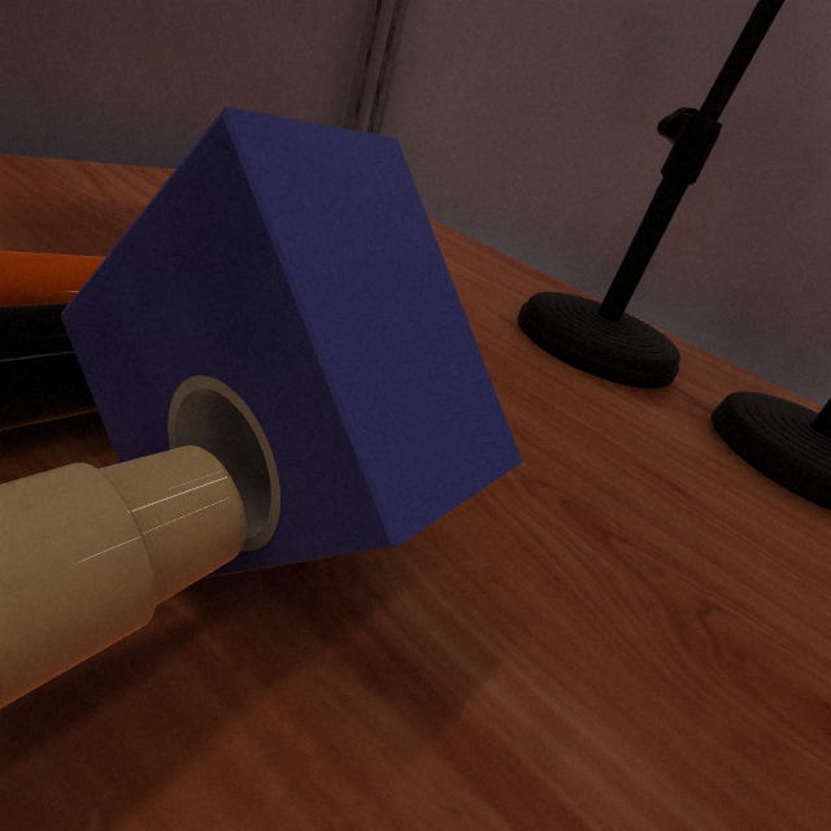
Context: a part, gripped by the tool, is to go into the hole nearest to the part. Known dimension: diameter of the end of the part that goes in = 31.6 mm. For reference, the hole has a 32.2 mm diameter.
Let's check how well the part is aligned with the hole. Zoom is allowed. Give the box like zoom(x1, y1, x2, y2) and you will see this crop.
zoom(0, 260, 410, 670)
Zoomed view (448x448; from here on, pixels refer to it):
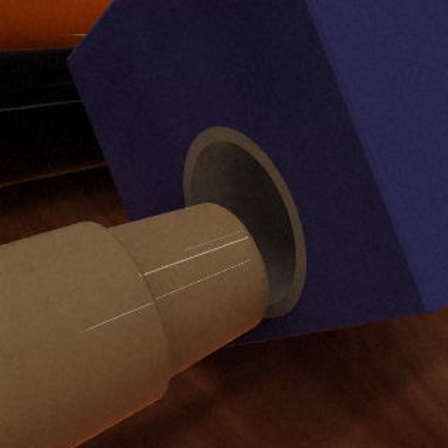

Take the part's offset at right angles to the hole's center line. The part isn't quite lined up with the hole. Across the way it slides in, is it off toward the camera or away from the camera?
away

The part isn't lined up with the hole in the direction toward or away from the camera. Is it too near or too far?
Too far

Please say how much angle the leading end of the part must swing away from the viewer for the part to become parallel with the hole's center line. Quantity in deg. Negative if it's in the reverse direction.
-0.1

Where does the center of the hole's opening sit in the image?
[239, 224]

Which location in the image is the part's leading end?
[229, 264]

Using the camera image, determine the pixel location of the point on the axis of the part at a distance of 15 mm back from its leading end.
[152, 297]

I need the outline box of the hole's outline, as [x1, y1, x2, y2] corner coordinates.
[190, 141, 295, 304]

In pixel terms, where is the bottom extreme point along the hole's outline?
[271, 304]

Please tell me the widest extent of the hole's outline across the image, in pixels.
172

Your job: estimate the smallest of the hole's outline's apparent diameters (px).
91

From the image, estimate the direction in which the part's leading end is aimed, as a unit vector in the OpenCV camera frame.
[0.60, -0.25, 0.76]

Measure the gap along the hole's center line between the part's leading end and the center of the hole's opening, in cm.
0.3

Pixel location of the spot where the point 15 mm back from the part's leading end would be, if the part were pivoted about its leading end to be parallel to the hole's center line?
[152, 296]

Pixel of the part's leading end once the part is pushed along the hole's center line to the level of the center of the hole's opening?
[242, 259]
